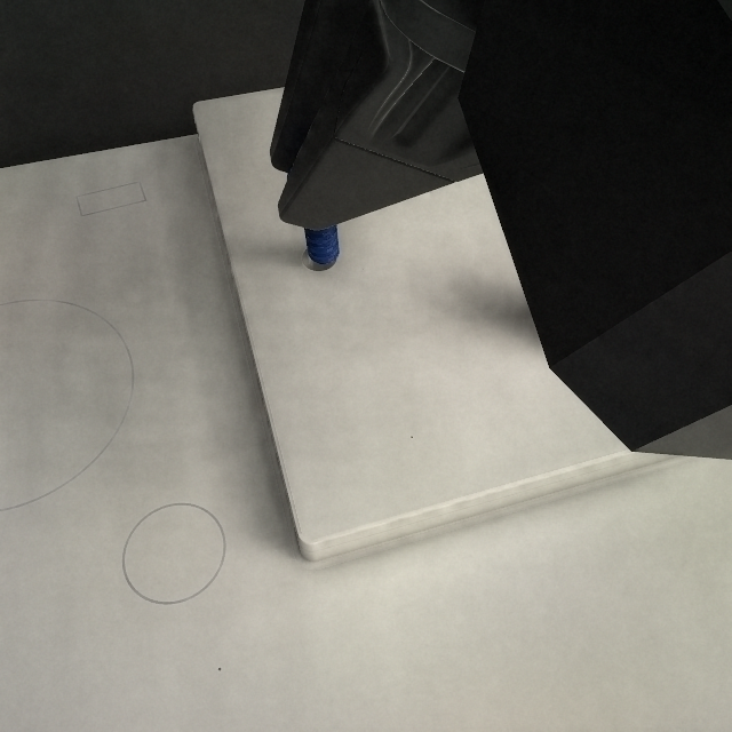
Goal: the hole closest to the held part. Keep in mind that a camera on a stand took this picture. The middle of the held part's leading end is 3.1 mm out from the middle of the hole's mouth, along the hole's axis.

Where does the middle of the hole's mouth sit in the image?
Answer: [319, 257]
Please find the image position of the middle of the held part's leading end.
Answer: [323, 252]
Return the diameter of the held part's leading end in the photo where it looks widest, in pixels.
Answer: 31
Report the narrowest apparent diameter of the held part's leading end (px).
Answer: 25
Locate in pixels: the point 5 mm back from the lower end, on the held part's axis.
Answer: [322, 240]
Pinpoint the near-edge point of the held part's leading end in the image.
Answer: [324, 265]
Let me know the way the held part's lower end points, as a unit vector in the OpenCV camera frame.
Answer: [0.02, 0.45, 0.89]
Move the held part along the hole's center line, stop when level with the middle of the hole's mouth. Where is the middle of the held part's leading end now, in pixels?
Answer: [324, 260]
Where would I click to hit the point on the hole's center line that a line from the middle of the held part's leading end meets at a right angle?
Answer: [318, 249]
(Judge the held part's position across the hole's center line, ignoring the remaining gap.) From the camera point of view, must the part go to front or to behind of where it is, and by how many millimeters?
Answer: To behind, 1 mm
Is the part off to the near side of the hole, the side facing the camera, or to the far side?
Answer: near
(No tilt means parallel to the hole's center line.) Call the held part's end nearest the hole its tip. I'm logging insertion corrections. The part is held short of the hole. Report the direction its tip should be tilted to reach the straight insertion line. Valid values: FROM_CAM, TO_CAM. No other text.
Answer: TO_CAM
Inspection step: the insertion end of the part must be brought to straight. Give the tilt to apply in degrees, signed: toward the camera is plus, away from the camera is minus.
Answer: 5°
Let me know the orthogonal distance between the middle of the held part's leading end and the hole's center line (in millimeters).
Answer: 2
